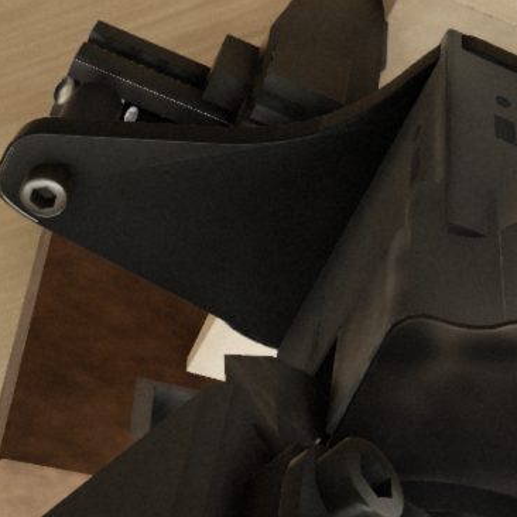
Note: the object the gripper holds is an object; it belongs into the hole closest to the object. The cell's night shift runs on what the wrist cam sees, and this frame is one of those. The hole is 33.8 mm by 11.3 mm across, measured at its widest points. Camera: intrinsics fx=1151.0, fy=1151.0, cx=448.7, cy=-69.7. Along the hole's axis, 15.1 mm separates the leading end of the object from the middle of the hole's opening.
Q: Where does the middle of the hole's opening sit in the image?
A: (237, 428)
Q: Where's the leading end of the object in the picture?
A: (259, 385)
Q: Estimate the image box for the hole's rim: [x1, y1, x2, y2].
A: [148, 385, 319, 470]
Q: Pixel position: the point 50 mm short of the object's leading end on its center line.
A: (375, 180)
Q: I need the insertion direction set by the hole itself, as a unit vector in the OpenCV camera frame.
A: [-0.44, 0.81, 0.38]
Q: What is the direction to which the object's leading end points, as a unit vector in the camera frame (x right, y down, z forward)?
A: [-0.45, 0.83, 0.33]
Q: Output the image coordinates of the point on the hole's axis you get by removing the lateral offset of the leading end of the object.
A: (267, 376)
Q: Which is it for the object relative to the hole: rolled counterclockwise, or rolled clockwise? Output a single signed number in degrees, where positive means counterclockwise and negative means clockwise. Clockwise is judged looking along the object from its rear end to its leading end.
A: -3
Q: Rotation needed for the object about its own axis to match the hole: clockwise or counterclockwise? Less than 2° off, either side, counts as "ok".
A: Counterclockwise
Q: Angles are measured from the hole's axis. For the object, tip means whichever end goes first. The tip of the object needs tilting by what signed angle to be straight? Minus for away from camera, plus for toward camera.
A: -3°
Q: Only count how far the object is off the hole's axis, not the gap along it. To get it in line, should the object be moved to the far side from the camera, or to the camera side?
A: To the far side from the camera, 3 mm.
